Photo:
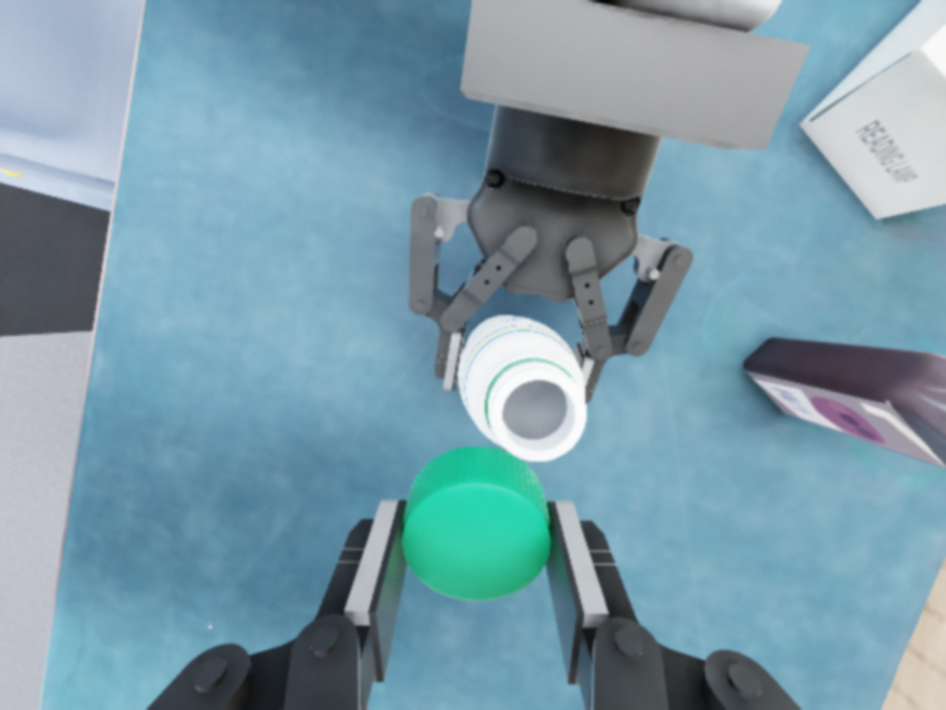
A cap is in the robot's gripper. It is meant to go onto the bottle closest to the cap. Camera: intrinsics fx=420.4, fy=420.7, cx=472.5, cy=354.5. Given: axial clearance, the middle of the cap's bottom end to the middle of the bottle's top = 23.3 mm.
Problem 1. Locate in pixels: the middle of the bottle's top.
x=538, y=416
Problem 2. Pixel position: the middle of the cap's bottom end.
x=476, y=505
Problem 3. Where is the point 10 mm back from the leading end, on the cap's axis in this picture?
x=476, y=528
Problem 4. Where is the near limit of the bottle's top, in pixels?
x=528, y=369
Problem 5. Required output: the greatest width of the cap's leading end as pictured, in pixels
137
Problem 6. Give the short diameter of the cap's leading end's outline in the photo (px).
113
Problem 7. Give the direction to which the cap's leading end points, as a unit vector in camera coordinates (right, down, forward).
[0.02, -0.33, 0.94]
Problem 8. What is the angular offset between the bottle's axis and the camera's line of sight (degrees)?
16.7
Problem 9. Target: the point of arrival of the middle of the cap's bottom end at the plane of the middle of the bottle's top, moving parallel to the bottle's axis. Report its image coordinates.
x=476, y=475
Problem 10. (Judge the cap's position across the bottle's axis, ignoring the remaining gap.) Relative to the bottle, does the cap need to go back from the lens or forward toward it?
Forward toward the lens, 16.7 mm.
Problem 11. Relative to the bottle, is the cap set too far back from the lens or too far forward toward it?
Too far back from the lens, 16.7 mm.
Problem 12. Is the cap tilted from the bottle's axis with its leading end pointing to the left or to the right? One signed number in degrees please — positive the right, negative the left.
3.1
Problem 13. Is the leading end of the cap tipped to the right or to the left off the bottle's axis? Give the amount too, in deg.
3.1° right
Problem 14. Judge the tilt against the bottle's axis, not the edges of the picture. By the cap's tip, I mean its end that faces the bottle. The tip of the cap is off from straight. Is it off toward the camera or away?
toward
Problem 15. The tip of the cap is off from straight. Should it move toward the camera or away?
away
